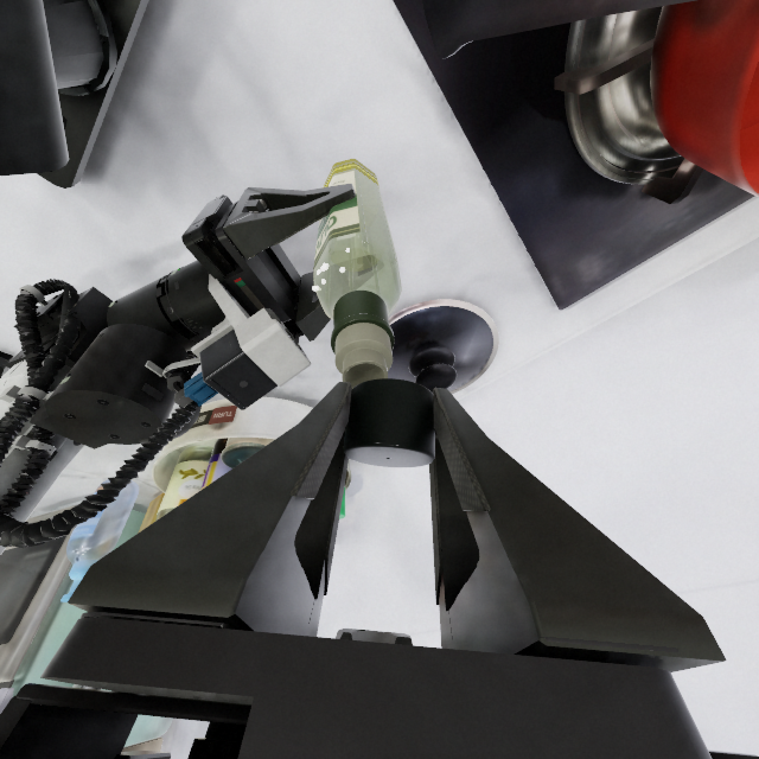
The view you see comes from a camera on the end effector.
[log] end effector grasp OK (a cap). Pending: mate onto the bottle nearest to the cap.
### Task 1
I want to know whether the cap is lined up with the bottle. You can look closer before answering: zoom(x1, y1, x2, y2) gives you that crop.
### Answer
zoom(250, 310, 450, 510)
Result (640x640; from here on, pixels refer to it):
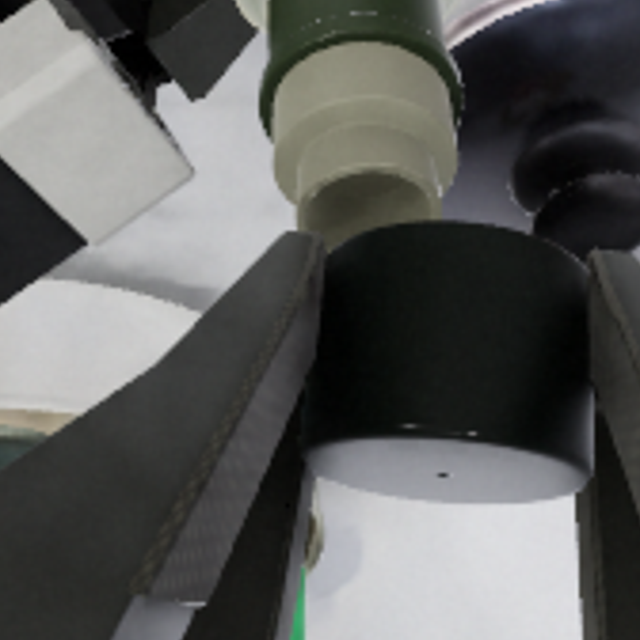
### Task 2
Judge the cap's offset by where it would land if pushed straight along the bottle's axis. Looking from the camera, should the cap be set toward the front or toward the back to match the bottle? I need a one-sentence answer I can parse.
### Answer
It should be set toward the back.
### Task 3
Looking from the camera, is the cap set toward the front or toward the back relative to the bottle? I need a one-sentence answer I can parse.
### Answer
It is set toward the front.
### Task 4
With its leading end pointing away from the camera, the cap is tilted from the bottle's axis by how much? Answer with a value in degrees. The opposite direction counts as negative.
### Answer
-14
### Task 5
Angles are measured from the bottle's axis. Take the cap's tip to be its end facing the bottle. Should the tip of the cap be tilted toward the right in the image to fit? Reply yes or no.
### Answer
no
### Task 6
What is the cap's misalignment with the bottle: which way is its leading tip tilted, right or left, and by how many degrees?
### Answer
Right, 11 degrees
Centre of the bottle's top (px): [370, 217]
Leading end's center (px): [456, 281]
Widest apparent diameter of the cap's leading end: 271 px
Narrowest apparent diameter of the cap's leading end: 110 px
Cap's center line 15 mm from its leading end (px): [447, 409]
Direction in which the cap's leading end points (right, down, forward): [0.08, -0.89, 0.46]
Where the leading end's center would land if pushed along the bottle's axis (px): [440, 184]
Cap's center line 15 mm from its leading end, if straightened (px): [474, 394]
